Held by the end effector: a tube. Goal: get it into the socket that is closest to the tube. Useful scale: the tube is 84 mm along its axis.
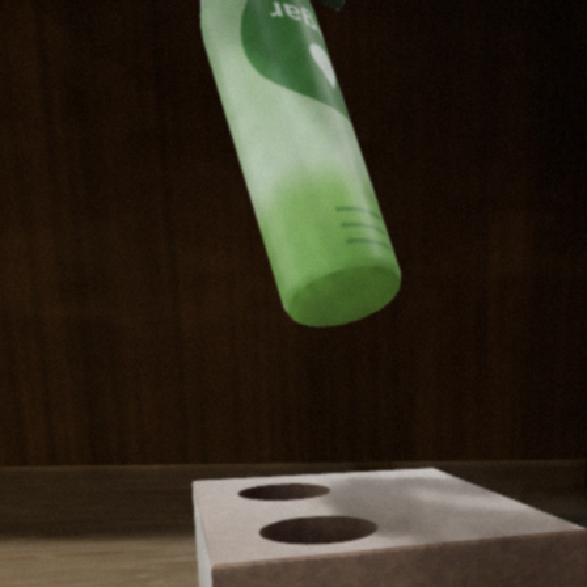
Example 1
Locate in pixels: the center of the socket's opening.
(320, 528)
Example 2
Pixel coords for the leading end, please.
(346, 301)
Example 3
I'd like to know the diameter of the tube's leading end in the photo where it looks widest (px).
120 px
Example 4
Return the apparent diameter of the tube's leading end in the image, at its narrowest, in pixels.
54 px
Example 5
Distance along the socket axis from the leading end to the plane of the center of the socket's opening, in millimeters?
38 mm
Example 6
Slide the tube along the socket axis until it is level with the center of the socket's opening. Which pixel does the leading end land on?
(351, 537)
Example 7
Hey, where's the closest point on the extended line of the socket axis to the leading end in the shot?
(313, 304)
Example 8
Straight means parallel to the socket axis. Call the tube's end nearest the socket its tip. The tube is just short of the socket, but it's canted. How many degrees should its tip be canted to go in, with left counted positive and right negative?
+15°
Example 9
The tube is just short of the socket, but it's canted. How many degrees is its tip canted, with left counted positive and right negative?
-15°
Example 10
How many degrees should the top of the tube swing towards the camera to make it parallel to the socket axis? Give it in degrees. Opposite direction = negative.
21
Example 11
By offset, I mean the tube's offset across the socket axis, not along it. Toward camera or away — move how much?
7 mm away from the camera.
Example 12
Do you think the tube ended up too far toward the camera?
Yes
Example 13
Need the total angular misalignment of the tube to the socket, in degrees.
26°
